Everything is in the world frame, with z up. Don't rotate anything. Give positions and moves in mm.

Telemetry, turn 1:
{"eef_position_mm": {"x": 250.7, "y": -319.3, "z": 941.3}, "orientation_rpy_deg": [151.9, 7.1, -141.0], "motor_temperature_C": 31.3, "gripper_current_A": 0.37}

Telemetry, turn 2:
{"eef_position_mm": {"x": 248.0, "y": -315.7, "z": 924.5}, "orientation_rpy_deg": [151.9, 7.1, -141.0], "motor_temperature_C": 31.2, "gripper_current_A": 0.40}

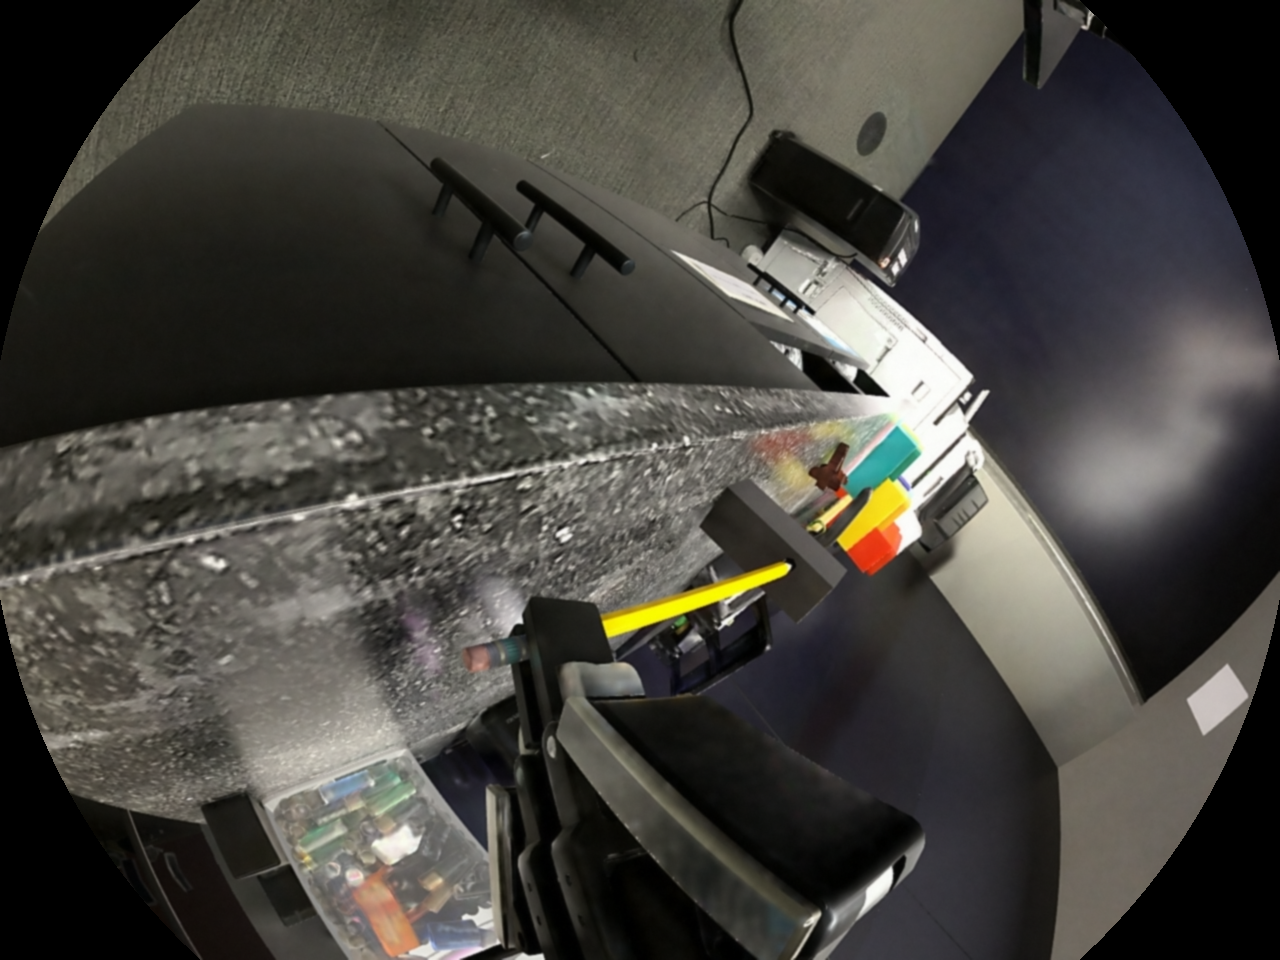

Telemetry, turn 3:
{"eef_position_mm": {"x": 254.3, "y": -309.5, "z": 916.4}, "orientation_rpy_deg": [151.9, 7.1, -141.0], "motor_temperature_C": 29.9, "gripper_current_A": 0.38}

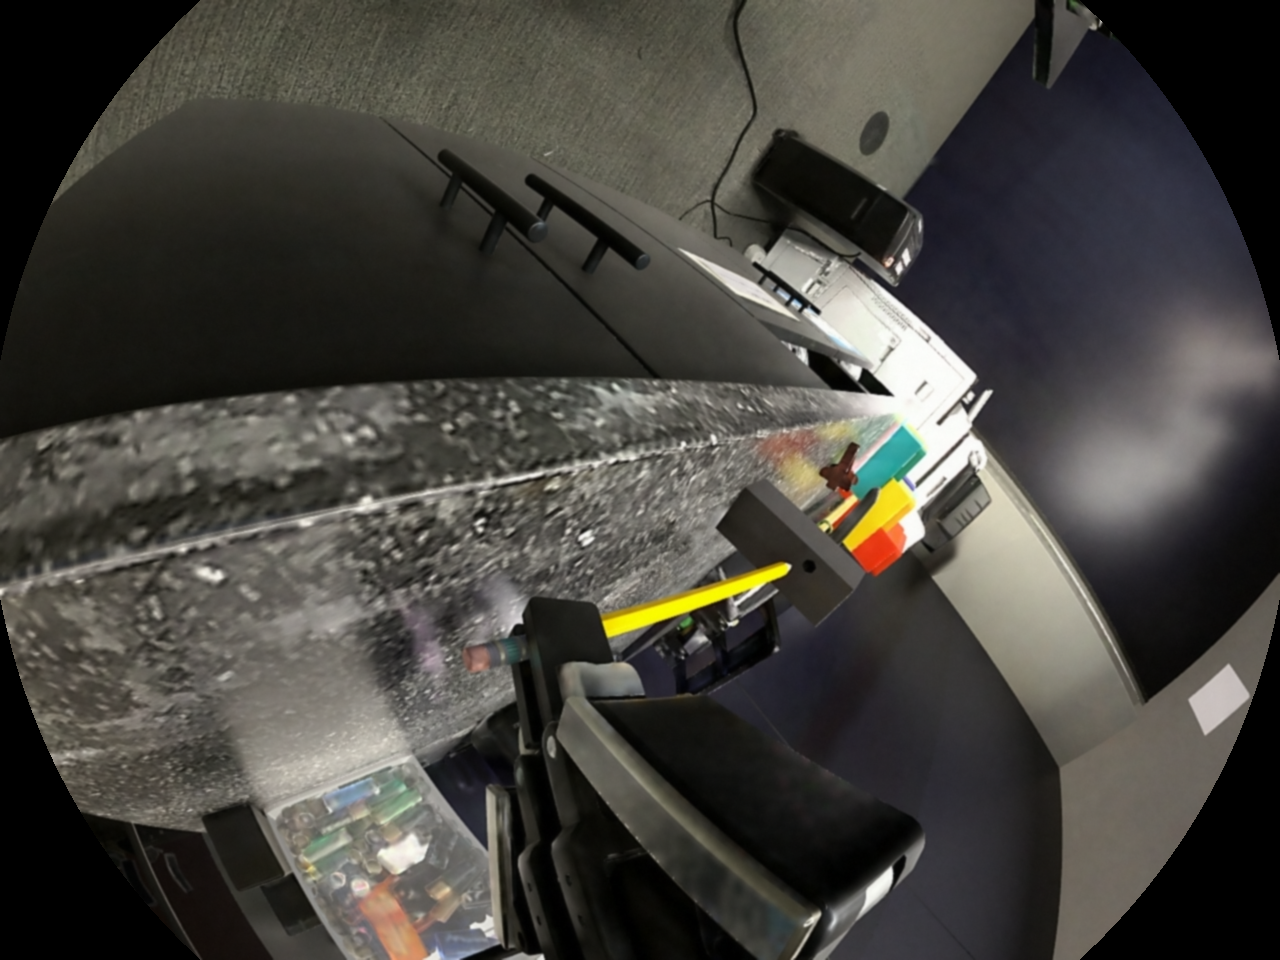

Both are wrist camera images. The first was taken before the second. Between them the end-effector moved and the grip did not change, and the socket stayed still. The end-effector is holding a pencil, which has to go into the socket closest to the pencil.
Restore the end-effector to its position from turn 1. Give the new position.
{"x": 250.7, "y": -319.3, "z": 941.3}
